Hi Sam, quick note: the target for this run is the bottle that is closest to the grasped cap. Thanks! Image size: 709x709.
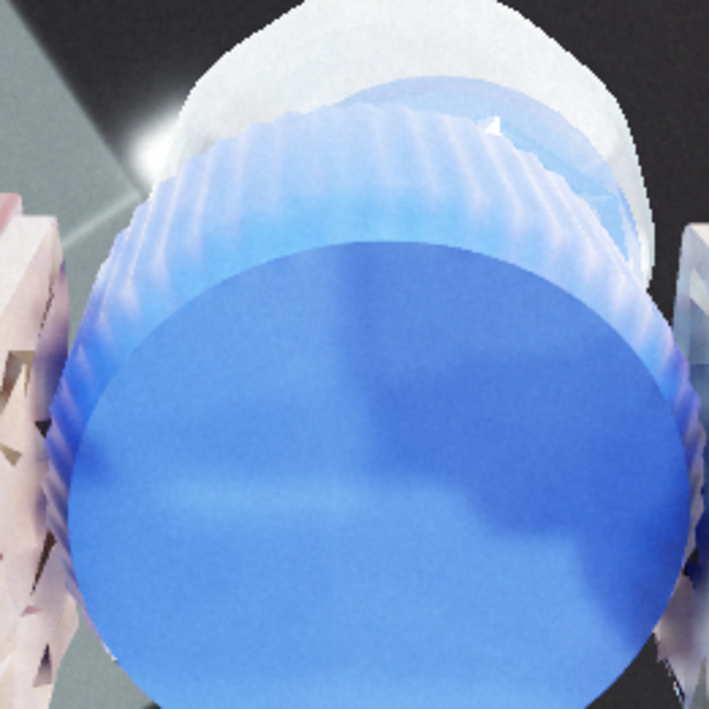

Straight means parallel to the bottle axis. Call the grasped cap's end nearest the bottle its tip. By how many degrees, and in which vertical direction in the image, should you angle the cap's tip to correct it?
17° down
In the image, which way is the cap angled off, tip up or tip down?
Tip up
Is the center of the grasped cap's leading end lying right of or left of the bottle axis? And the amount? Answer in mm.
left, 7 mm
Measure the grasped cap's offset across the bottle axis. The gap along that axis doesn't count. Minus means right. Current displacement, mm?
7 mm
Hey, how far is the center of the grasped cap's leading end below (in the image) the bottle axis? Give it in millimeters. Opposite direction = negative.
2
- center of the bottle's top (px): x=456, y=300
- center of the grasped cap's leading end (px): x=360, y=373
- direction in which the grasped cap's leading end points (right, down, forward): [-0.01, -0.35, 0.94]
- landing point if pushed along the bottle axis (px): x=354, y=334
